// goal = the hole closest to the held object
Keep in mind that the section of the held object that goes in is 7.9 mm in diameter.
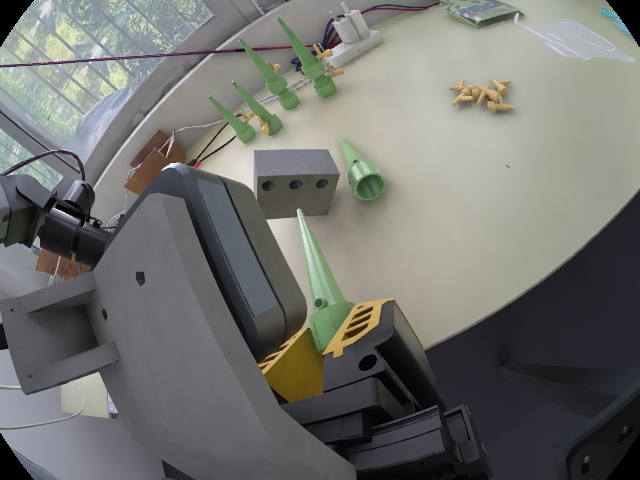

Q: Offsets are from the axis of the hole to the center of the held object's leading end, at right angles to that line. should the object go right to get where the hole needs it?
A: yes

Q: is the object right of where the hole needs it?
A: no
